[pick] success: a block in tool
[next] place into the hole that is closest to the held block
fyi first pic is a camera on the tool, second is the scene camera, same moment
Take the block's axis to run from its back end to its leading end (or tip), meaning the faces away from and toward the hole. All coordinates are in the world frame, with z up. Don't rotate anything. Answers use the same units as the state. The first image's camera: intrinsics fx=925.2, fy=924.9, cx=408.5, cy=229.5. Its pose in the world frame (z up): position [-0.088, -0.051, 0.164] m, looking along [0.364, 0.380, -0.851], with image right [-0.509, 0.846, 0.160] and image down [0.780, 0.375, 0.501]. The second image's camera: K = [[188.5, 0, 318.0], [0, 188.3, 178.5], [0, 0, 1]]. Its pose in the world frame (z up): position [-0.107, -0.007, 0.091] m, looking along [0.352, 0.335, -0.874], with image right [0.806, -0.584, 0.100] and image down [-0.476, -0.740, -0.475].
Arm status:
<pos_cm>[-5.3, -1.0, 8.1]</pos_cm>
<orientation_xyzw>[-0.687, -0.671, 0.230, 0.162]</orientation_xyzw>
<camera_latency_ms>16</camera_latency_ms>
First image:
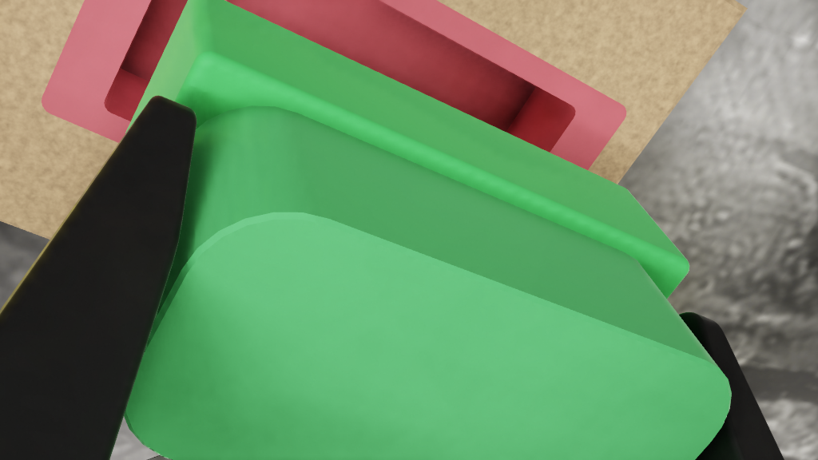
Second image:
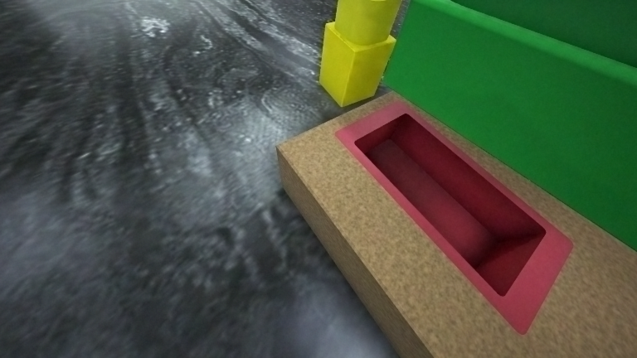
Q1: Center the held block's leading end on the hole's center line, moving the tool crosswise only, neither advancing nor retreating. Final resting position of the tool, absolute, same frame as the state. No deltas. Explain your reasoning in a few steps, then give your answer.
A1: Now at [-5.3, -1.0, 8.1]
Move by [-0.1, -0.1, 0.0]
x: -5.3 - 0.1 = -5.4
y: -1.0 - 0.1 = -1.1
z: 8.1 + 0.0 = 8.1
Answer: [-5.4, -1.1, 8.1]
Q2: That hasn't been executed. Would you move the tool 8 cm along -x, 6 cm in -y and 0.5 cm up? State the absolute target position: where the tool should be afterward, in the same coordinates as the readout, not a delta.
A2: [-13.3, -7.0, 8.6]
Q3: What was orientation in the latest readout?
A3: [-0.687, -0.671, 0.230, 0.162]
